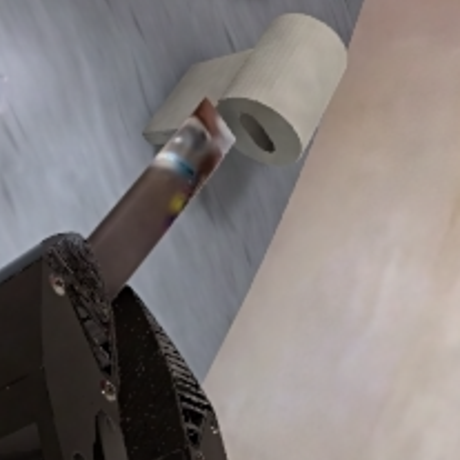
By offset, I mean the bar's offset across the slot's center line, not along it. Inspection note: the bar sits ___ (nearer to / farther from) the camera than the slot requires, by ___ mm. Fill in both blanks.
Nearer to, 5.5 mm

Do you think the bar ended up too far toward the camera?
Yes

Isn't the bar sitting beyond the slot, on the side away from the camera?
No

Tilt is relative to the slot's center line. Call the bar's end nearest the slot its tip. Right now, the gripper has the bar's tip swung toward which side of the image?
Right

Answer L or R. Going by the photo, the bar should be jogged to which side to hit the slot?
R

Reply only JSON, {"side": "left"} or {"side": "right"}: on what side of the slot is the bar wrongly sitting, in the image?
{"side": "left"}

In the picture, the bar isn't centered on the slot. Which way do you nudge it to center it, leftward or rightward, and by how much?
Rightward, 14.5 mm
